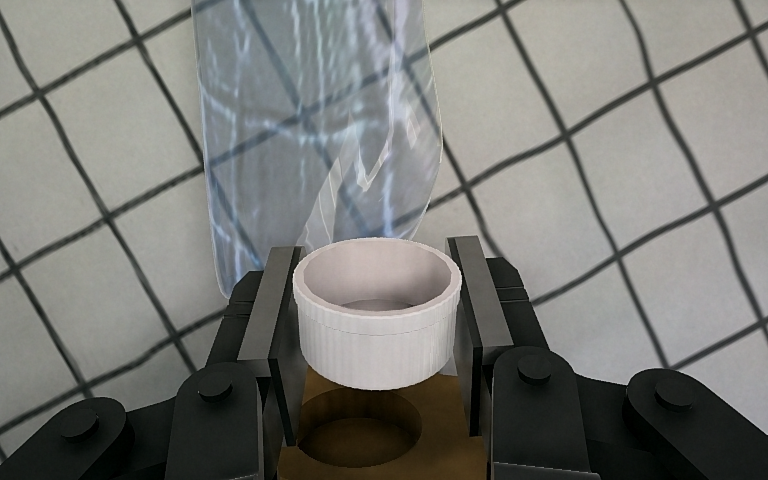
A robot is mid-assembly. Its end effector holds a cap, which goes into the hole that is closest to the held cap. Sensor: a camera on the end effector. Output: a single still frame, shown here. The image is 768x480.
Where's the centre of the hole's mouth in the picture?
(356, 422)
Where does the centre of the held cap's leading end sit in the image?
(377, 343)
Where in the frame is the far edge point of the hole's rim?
(357, 386)
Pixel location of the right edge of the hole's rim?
(422, 421)
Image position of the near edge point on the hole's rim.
(355, 467)
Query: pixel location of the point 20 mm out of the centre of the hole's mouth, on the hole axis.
(356, 349)
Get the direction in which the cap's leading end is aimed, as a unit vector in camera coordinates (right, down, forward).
[-0.01, 0.91, 0.42]
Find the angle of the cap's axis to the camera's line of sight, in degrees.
54.7°
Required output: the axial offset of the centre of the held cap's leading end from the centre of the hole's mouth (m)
0.0294 m
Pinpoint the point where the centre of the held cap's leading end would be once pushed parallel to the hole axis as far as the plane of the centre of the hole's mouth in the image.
(376, 463)
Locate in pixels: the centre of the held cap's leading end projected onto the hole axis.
(356, 312)
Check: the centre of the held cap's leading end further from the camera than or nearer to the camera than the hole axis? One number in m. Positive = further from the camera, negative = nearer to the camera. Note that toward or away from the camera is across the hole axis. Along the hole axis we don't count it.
-0.0147
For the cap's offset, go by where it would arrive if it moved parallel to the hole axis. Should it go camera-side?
No.
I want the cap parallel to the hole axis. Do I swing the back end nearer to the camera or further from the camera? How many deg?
Further, 7.2°
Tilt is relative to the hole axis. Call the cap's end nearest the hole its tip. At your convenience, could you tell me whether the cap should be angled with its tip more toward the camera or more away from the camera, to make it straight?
Toward
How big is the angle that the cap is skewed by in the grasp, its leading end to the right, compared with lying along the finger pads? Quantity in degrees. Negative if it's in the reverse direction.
-3.6
